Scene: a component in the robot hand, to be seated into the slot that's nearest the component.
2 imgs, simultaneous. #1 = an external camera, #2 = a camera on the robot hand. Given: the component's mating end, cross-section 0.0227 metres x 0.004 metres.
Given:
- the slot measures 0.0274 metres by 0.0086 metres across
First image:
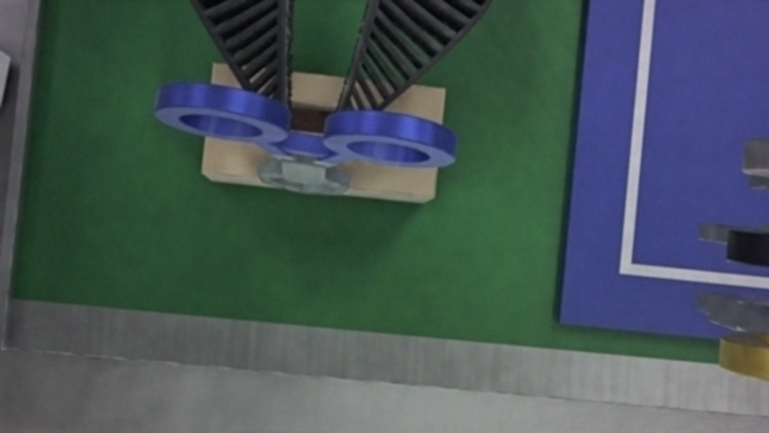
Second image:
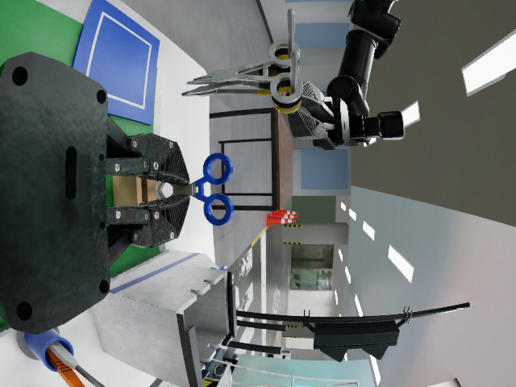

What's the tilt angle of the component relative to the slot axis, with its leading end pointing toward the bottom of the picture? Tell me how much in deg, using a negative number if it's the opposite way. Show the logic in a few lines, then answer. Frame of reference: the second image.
Leading end at (158, 190)
50 mm back along its center line: (199, 189)
If it were straight, that would be at (202, 189)
The difference has a component of 0.1 px toward the top of the picture
At about 1.13 px/mm, that's 0.1 / 1.13 = 0.1 mm
Its rear end leans asin(0.1 / 50) = 0° that way
Final answer: 0
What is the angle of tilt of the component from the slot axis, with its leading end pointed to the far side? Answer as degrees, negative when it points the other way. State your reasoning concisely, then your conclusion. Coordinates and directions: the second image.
Leading end at (158, 190)
50 mm back along its center line: (199, 189)
If it were straight, that would be at (202, 189)
The difference has a component of 2.9 px to the near side
At about 0.51 px/mm, that's 2.9 / 0.51 = 5.7 mm
Its rear end leans asin(5.7 / 50) = 7° that way, so its leading end points to the far side
Final answer: 7
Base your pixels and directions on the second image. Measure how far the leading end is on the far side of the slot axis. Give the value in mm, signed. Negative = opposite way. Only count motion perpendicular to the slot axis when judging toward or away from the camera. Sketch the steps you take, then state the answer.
Leading end at (158, 190), slot at (144, 188)
Gap along the axis ≈ 2.7 mm
Pushed straight in, it lands at (156, 190)
Its miss has a component of 11.9 px to the far side
Scale that way ≈ 0.64 px/mm
Offset = 11.9 / 0.64 = 18.6 mm
Final answer: 18.6
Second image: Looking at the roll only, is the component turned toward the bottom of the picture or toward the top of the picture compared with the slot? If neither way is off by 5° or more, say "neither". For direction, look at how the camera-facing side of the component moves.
neither
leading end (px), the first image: (303, 186)
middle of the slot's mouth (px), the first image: (324, 117)
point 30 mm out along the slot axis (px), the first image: (325, 102)
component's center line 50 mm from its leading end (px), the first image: (305, 146)
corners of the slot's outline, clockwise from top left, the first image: (273, 95), (378, 106), (374, 139), (269, 128)
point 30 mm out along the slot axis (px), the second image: (169, 187)
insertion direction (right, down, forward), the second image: [-0.97, 0.01, 0.23]
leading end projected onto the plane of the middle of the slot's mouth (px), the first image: (303, 186)
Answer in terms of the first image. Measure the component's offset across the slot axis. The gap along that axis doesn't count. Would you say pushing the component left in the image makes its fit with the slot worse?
Yes
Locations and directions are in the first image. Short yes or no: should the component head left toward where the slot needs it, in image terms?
No
